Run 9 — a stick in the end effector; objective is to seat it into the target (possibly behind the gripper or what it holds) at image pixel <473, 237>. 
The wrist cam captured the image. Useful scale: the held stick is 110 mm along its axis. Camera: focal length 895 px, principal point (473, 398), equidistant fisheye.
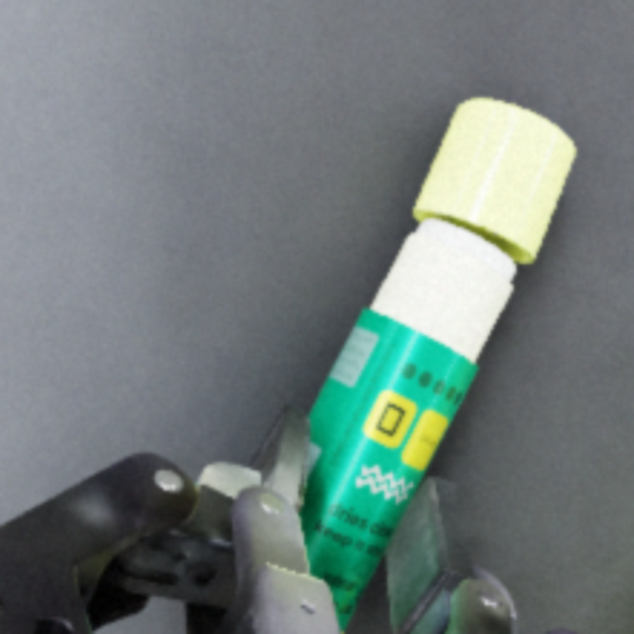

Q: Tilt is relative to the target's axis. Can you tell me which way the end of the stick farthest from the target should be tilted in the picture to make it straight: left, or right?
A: Right

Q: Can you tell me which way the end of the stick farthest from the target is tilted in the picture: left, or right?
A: Left

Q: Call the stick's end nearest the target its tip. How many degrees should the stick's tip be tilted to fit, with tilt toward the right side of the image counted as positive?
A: -6°
